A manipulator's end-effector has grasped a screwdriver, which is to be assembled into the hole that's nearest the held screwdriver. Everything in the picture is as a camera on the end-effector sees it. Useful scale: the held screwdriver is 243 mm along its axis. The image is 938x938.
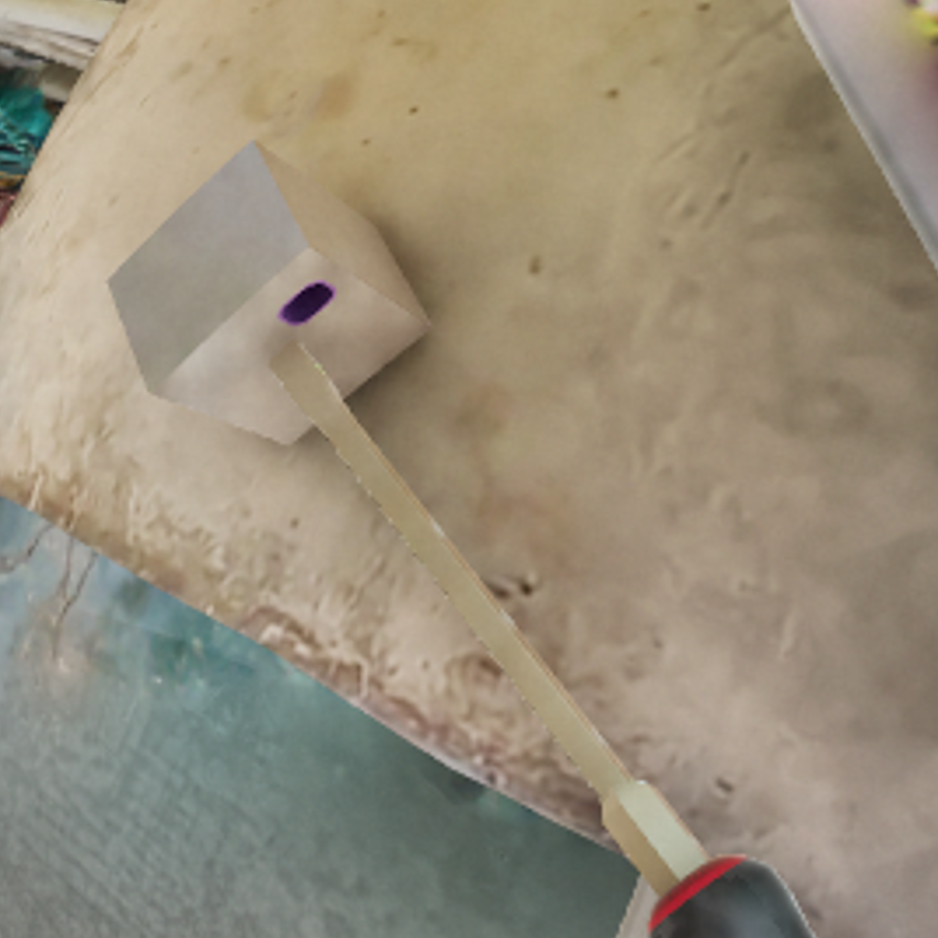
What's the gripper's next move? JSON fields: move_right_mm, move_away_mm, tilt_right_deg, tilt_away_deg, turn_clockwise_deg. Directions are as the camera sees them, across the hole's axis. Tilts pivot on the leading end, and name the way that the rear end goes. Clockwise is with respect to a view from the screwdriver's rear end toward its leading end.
{"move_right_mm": 8.9, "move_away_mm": -5.0, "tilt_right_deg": -8, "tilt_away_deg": 2, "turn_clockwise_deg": 0}
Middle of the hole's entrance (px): (307, 303)
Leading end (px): (281, 351)
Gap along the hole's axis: 0.0046 m
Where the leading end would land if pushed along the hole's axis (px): (274, 337)
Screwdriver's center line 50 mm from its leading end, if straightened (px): (370, 531)
